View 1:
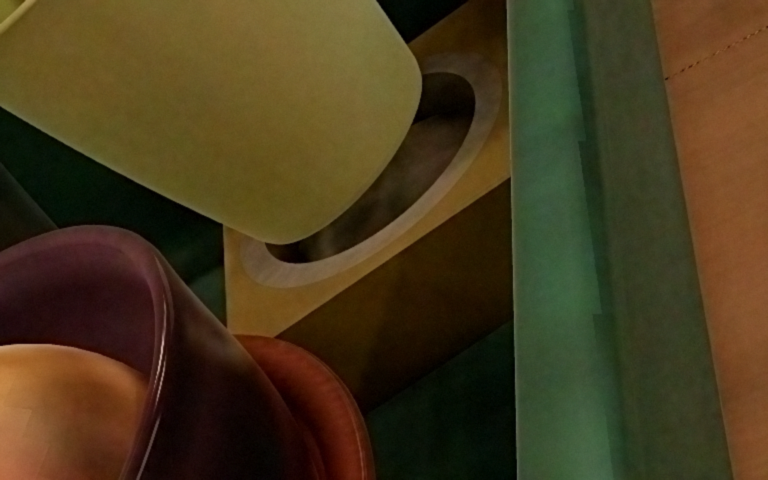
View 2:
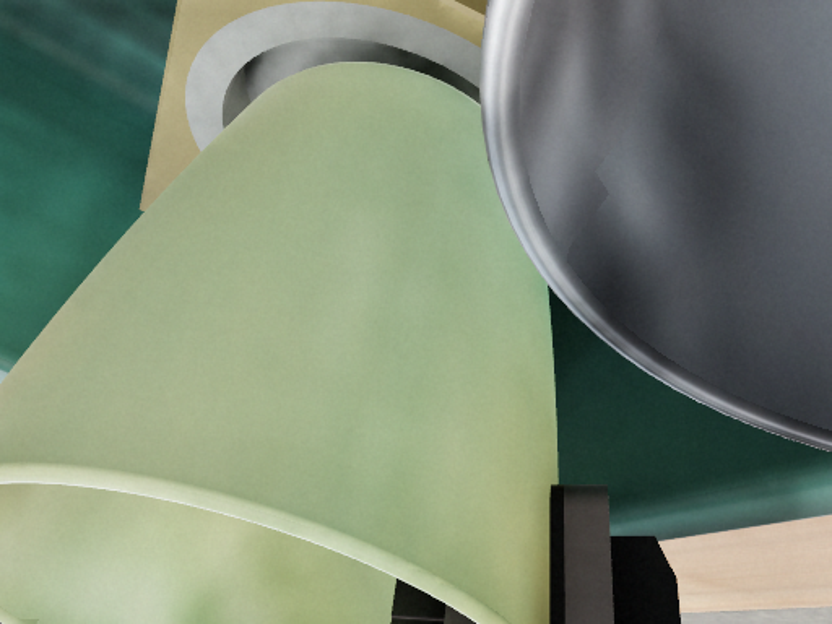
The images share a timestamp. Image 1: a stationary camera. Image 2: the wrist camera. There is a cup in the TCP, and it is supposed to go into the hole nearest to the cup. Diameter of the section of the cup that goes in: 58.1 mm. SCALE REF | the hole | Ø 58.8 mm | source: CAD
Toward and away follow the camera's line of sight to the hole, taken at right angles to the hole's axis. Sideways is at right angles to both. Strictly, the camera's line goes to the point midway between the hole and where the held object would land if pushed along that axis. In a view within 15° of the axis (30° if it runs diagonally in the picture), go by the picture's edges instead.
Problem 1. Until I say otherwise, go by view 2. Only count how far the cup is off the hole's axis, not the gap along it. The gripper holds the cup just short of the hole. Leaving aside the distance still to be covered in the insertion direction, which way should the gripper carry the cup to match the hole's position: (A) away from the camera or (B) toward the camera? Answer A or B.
A
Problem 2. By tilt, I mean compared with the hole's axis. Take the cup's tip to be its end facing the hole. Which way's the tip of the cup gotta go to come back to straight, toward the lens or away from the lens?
Toward
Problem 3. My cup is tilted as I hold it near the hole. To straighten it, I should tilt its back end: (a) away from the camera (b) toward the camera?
a
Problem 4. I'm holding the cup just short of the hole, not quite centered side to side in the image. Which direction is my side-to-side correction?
Leftward.
